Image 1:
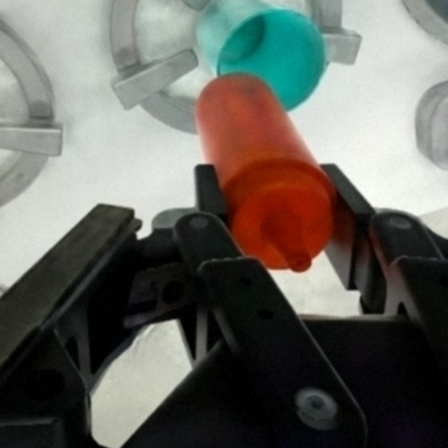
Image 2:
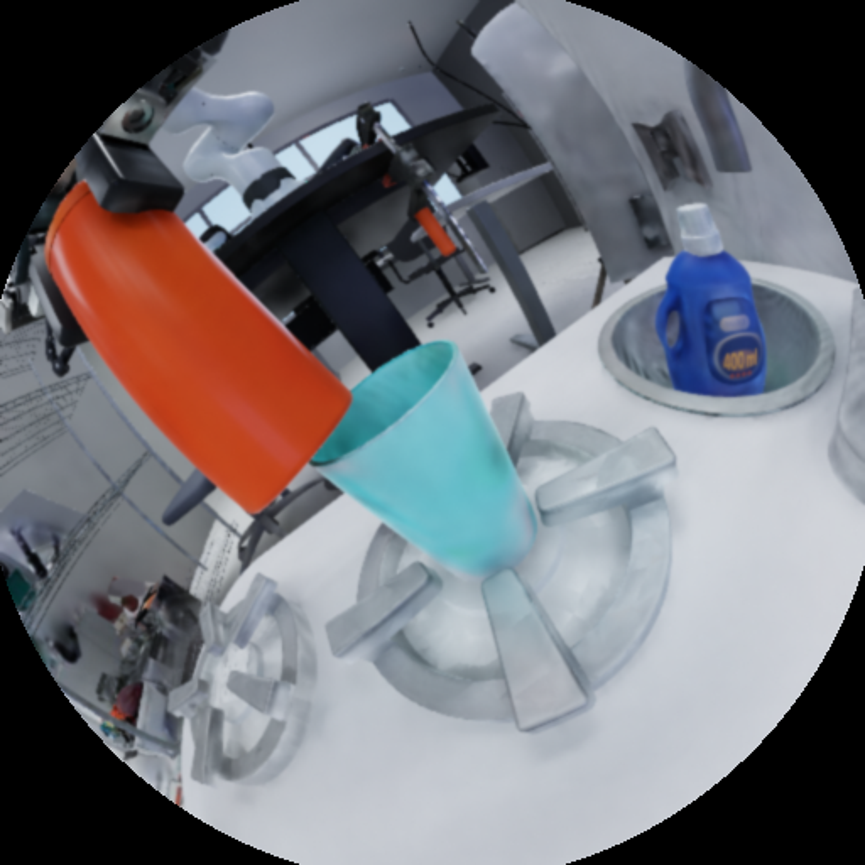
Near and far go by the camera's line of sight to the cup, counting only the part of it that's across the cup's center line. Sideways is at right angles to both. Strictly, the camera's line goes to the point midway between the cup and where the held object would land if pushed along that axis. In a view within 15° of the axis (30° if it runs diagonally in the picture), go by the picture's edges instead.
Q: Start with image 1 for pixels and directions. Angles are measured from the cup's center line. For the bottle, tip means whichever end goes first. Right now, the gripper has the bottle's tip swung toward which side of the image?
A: Right
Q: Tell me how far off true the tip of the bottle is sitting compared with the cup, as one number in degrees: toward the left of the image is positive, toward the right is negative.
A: -8°
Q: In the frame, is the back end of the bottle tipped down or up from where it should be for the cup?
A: up
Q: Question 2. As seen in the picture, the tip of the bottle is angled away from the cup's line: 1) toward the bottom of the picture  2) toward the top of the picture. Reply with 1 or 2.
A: 1
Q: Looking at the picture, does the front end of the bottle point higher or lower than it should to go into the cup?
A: lower
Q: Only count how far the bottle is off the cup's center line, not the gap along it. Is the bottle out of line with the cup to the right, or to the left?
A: left
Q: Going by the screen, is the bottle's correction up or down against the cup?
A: The correction is up on the screen.
